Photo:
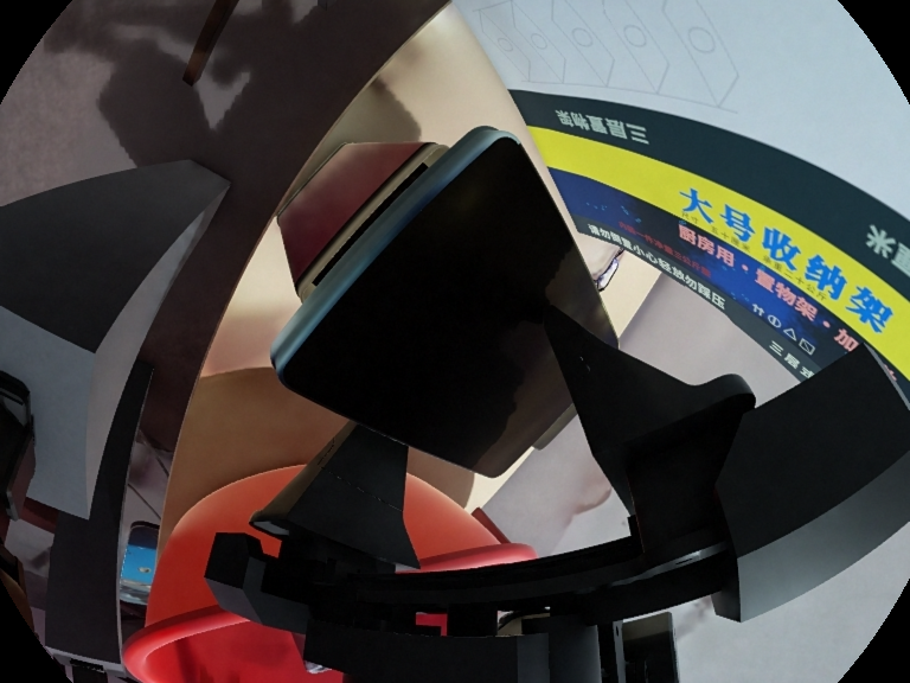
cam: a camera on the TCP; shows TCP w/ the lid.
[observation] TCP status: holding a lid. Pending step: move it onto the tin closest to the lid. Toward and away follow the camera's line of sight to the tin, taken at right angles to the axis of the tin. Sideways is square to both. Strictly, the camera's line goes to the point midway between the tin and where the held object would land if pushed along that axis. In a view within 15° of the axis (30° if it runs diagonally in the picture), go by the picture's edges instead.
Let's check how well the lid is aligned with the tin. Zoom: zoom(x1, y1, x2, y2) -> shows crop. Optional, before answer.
zoom(150, 50, 710, 610)
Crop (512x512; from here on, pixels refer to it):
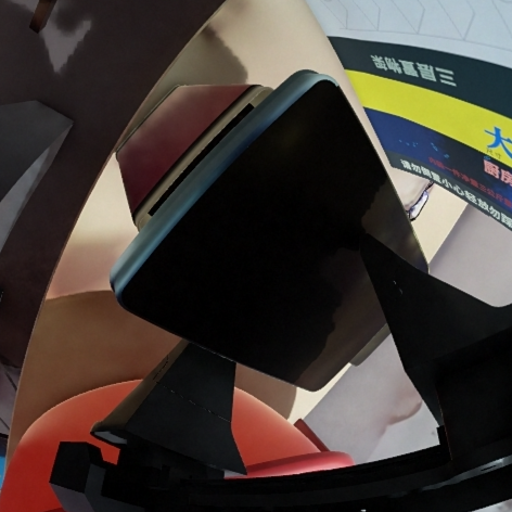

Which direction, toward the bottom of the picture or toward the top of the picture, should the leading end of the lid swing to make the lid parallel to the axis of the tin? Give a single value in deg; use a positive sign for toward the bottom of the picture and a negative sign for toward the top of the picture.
+1

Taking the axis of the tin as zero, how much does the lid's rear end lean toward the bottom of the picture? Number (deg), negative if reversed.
+1

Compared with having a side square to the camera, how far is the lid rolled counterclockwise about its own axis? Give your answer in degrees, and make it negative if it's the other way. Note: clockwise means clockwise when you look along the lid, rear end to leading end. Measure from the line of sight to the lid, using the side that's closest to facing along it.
-1

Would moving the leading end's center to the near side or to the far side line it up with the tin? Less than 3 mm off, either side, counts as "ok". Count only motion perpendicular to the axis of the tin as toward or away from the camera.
Far side

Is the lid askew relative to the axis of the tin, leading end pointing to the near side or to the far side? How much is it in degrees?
Far side, 1 deg

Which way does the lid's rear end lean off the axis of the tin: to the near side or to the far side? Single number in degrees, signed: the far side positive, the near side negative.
-1

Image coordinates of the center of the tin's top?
[276, 226]

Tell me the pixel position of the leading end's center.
[308, 269]

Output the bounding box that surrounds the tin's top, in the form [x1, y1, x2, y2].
[130, 80, 372, 327]

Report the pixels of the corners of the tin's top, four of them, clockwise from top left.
[268, 80], [372, 228], [282, 327], [130, 228]

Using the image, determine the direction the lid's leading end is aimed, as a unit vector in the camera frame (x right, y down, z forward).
[-0.47, -0.49, 0.74]

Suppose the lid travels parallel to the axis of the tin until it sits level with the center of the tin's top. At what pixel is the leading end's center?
[256, 223]
